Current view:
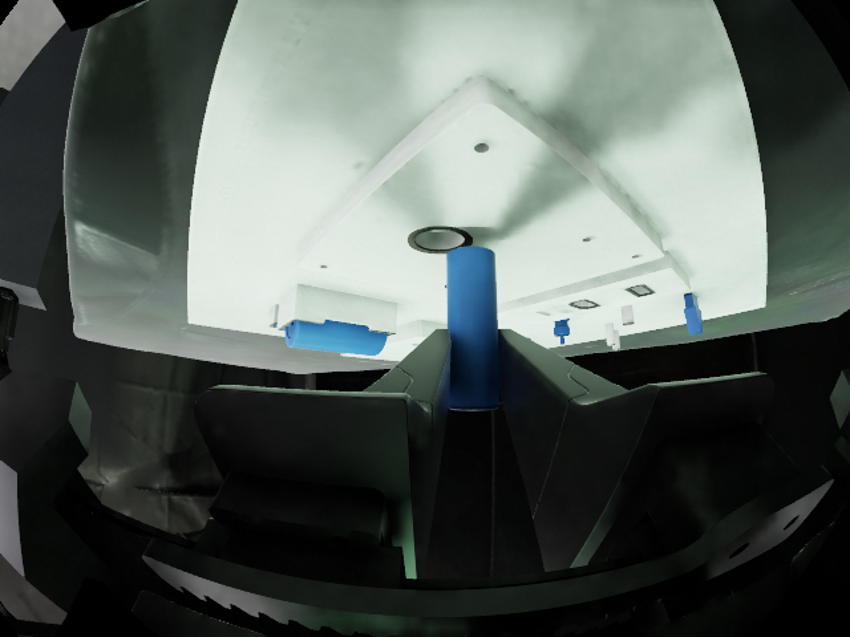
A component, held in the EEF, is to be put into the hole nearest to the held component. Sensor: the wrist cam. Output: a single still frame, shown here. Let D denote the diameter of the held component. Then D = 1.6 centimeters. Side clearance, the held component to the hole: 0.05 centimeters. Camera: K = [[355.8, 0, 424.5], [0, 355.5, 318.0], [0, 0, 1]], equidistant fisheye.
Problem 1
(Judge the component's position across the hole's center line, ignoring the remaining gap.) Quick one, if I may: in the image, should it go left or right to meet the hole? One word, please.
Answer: left
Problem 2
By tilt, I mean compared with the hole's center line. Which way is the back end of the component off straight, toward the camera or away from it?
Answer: Away from the camera, by 4.8°.
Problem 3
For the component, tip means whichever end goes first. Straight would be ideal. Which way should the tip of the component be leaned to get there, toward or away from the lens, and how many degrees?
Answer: Away from the lens, 4.8°
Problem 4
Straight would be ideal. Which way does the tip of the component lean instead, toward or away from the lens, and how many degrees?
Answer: Toward the lens, 4.8°
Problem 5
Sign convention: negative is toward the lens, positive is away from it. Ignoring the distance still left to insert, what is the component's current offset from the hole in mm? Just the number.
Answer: -2.7
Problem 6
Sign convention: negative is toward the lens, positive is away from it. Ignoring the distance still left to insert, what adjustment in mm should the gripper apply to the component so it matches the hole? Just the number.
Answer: 2.7
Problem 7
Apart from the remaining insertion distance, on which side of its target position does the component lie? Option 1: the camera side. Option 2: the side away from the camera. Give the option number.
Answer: 1
